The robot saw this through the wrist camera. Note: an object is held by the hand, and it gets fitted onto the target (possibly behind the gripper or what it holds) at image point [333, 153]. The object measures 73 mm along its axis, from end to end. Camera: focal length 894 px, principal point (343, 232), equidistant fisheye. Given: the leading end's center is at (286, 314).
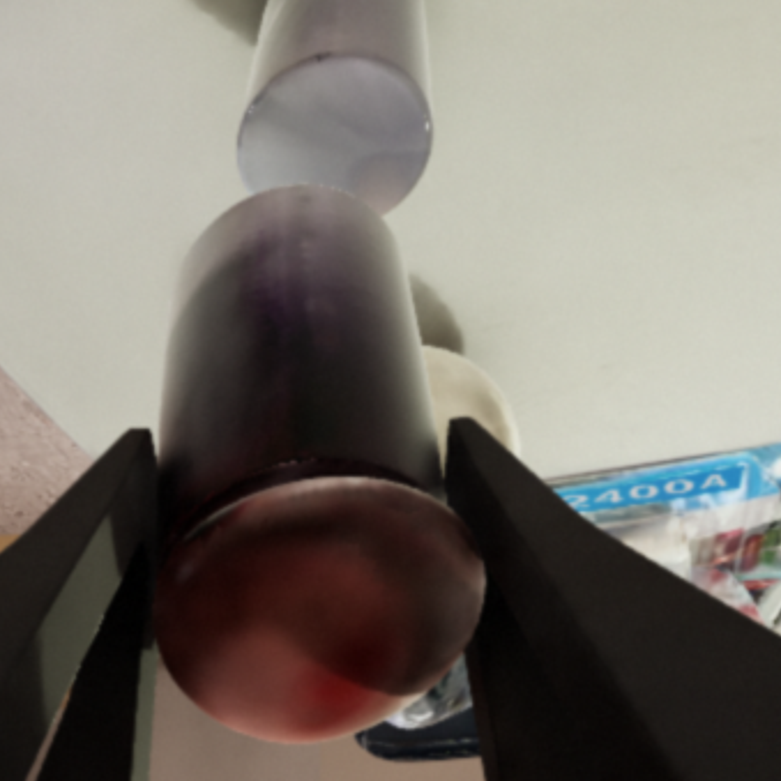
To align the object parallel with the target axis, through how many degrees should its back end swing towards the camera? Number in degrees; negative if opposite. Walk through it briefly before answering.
If it were straight, the object would be seen about 51° from end-on
It's seen about 33° from end-on
Its back end leans 51 - 33 = 18° closer to the camera, so its leading end points farther from the camera
=> -18

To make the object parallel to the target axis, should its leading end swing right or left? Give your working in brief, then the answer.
Leading end at (286, 314)
50 mm back along its center line: (299, 533)
If it were straight, that would be at (259, 594)
The difference has a component of 35.5 px right
At about 7.66 px/mm, that's 35.5 / 7.66 = 4.6 mm
Its back end leans asin(4.6 / 50) = 5° that way, so its leading end points left
=> Right

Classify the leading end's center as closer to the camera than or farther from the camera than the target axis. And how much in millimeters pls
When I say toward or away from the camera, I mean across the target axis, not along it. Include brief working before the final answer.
Leading end at (286, 314), target at (333, 153)
Gap along the axis ≈ 42.6 mm
Pushed straight on, it lands at (303, 150)
Its miss has a component of 0.5 px closer to the camera
Scale that way ≈ 3.74 px/mm
Offset = 0.5 / 3.74 = 0.1 mm
=> Closer, 0.1 mm
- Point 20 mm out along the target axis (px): (328, 223)
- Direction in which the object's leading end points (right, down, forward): [-0.08, -0.47, 0.88]
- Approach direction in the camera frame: [0.04, -0.71, 0.70]
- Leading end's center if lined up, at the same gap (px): (321, 318)
